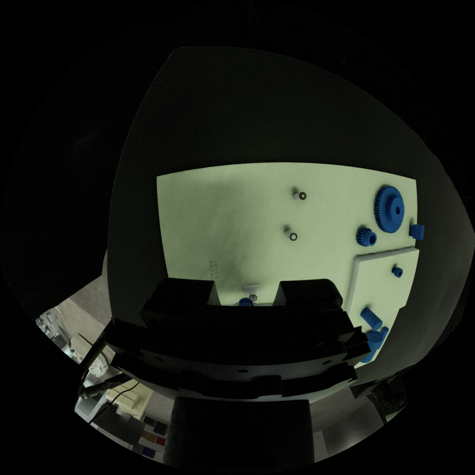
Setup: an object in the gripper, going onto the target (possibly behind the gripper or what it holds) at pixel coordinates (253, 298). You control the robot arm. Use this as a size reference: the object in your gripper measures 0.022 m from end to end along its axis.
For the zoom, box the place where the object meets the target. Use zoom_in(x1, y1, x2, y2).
zoom_in(190, 250, 290, 350)
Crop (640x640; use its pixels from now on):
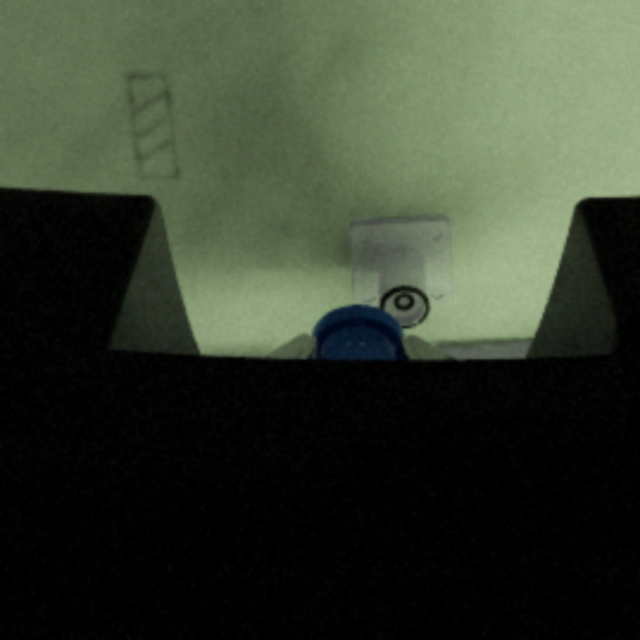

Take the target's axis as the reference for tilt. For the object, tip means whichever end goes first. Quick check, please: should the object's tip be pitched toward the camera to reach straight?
No

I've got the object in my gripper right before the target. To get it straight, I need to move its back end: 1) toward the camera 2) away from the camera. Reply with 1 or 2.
1

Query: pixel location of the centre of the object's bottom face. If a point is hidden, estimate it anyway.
(357, 338)

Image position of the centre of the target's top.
(404, 308)

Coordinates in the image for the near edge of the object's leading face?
(356, 302)

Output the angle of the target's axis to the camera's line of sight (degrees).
32°

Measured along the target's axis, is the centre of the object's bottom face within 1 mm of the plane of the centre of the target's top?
no

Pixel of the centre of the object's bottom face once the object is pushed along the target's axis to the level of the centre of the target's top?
(358, 309)

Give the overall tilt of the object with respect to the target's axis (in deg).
7°
